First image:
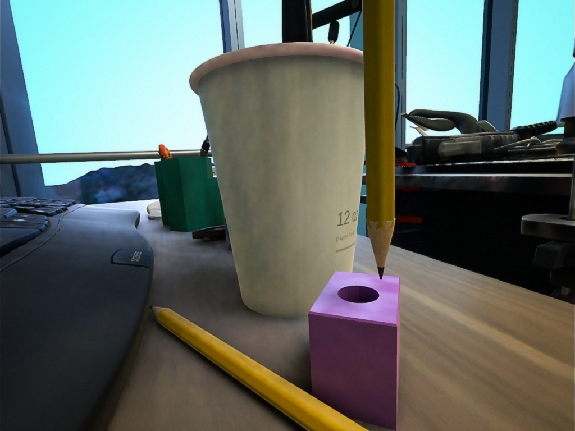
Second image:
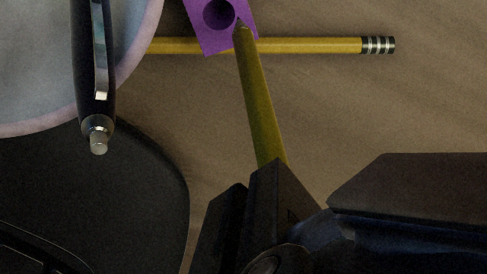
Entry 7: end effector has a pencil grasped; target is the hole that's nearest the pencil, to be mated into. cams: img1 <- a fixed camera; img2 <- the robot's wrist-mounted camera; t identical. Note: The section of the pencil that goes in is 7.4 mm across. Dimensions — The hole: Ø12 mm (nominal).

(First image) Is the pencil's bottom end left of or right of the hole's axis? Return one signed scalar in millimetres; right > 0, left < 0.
+6.4

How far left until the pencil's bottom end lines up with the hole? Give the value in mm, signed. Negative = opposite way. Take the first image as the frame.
+6.4

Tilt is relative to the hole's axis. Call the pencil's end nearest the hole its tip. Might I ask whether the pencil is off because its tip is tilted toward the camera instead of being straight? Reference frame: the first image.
No

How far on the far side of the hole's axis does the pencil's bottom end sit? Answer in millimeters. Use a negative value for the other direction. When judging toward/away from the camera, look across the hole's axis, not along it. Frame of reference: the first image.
-2.1

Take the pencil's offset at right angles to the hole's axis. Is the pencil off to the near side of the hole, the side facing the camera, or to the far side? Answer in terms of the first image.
near
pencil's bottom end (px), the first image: (380, 279)
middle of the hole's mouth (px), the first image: (358, 293)
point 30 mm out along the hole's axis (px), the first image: (356, 192)
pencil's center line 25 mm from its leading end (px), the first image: (380, 190)
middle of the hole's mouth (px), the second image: (218, 14)
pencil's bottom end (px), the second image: (238, 17)
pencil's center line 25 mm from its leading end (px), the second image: (245, 47)
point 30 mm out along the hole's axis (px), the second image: (223, 45)
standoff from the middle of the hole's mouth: 5.7 mm
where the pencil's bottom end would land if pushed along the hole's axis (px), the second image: (236, 12)
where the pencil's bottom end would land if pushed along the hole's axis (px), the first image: (381, 298)
